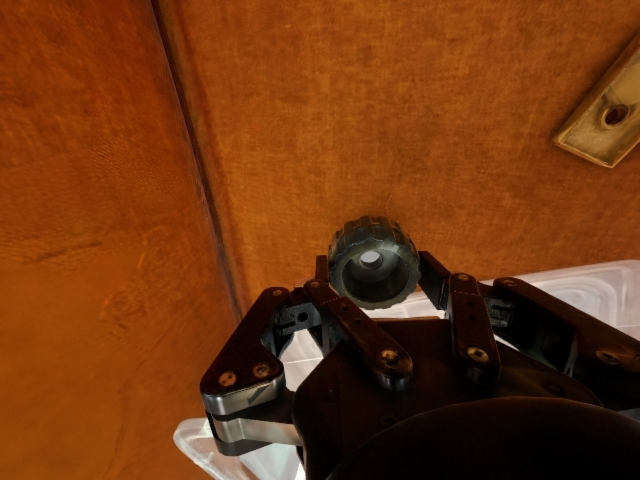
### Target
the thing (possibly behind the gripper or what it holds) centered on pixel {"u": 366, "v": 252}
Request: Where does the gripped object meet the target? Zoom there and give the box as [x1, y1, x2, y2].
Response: [300, 200, 430, 330]
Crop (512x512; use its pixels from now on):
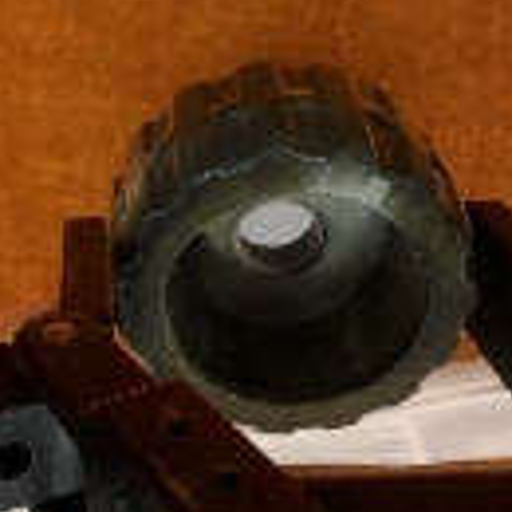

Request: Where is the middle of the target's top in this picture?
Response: [262, 206]

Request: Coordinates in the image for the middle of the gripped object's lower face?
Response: [273, 209]

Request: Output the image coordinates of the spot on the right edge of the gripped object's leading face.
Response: [442, 192]

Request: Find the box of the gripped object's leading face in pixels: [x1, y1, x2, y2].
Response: [110, 59, 441, 337]

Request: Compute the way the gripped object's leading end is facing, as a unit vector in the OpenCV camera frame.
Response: [0.07, -0.48, 0.88]

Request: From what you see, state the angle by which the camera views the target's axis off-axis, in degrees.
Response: 32 deg

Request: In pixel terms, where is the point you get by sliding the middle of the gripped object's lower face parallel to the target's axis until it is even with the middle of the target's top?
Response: [272, 203]

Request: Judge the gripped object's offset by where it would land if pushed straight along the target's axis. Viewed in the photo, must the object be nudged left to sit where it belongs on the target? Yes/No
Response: Yes

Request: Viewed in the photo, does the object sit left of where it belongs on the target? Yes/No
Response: No

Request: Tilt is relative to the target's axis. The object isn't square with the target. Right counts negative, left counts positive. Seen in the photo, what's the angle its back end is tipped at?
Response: -4°

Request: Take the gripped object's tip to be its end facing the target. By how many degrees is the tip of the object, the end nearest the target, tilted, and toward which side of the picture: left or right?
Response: 4° to the left
